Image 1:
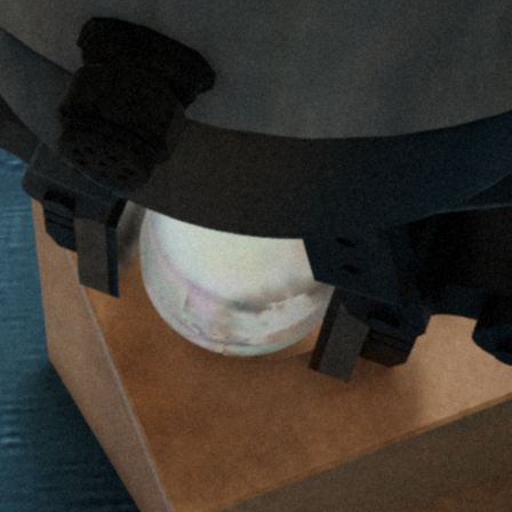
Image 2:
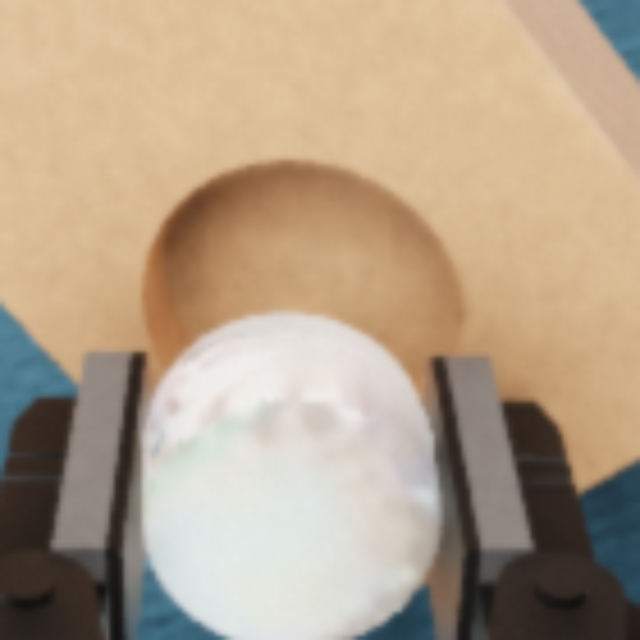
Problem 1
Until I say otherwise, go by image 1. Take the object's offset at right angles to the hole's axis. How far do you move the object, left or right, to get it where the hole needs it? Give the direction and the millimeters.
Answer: 4.0 mm right

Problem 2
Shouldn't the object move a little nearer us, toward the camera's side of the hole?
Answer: No

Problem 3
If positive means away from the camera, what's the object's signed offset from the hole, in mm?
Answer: -8.0 mm

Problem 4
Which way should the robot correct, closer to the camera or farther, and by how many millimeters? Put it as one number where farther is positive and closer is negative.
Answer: +8.0 mm

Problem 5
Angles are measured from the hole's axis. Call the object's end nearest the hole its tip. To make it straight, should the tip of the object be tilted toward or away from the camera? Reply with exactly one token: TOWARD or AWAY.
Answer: TOWARD

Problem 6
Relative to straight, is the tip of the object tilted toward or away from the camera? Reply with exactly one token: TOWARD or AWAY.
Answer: AWAY

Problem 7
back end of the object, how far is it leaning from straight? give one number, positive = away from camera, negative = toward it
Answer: -3°

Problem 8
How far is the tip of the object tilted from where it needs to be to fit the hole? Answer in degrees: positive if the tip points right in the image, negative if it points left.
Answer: -11°

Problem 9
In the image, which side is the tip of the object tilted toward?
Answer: Left
